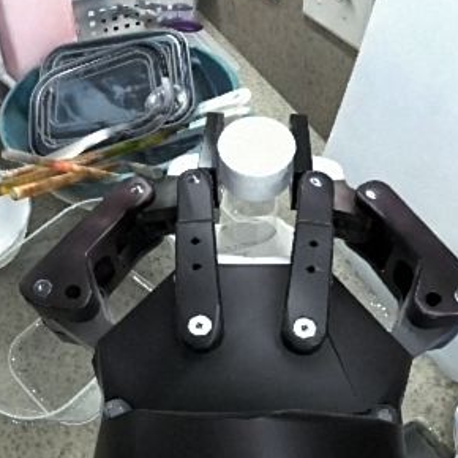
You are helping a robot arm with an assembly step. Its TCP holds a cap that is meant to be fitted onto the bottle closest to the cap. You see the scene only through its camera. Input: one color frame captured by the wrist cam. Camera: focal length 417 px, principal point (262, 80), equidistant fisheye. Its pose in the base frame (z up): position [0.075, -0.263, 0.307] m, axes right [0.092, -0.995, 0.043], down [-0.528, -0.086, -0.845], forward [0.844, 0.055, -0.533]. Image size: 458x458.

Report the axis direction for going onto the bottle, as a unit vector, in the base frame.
[0.00, 0.00, -1.00]
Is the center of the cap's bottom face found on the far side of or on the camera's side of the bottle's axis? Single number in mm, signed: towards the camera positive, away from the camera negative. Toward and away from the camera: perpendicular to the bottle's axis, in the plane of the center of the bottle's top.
-7.6
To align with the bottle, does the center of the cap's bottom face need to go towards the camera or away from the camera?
Towards
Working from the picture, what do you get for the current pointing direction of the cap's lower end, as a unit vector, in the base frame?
[0.17, 0.01, -0.98]
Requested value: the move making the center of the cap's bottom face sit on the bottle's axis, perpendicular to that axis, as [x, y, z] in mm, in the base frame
[-7.7, 1.3, 0.0]
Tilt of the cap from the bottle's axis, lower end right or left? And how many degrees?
0°
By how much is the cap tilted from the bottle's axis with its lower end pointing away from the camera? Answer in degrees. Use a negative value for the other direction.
10
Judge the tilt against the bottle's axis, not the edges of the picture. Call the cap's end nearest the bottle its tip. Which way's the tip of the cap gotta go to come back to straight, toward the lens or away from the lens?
Toward
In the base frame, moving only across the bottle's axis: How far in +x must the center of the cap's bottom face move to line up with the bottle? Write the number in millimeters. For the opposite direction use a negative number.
-7.7
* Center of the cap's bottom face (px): (255, 170)
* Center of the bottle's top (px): (250, 201)
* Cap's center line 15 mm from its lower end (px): (256, 147)
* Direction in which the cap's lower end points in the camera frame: [-0.03, 0.74, 0.67]
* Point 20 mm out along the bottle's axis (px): (251, 166)
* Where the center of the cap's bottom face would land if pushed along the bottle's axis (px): (255, 188)
